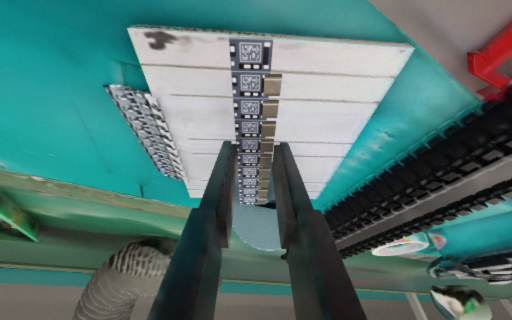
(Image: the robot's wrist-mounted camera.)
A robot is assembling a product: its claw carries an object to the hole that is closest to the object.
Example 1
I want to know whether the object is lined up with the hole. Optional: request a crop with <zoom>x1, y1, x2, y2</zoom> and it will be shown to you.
<zoom>180, 100, 370, 290</zoom>
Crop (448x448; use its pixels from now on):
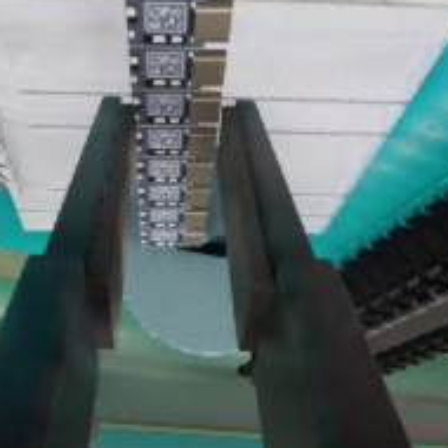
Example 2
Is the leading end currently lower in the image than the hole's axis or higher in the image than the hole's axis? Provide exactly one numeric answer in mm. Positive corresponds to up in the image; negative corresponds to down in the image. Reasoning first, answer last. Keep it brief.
Leading end at (172, 245), hole at (211, 246)
Gap along the axis ≈ 1.1 mm
Pushed straight in, it lands at (171, 245)
Its miss has a component of 0.5 px up in the image
Scale that way ≈ 3.15 px/mm
Offset = 0.5 / 3.15 = 0.2 mm
So: +0.2
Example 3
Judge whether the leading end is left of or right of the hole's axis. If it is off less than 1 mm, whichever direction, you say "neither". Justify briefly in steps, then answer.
Leading end at (172, 245), hole at (211, 246)
Gap along the axis ≈ 1.1 mm
Pushed straight in, it lands at (171, 245)
Its miss has a component of 39.8 px left
Scale that way ≈ 3.04 px/mm
Offset = 39.8 / 3.04 = 13.1 mm
So: left
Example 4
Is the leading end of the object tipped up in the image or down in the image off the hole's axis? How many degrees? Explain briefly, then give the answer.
Leading end at (172, 245)
50 mm back along its center line: (172, 137)
If it were straight, that would be at (194, 233)
The difference has a component of 99.2 px up in the image
At about 4.33 px/mm, that's 99.2 / 4.33 = 22.9 mm
Its tail end leans asin(22.9 / 50) = 27° that way, so its leading end points down in the image
So: down, 27°
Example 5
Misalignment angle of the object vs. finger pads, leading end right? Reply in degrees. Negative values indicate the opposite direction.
+1
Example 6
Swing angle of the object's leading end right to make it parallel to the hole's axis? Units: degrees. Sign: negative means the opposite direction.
-5
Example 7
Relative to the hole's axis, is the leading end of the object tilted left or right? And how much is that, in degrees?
right, 5°
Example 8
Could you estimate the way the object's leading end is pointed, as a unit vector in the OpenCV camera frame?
[-0.01, 0.69, 0.73]
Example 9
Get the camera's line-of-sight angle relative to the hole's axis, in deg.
11°
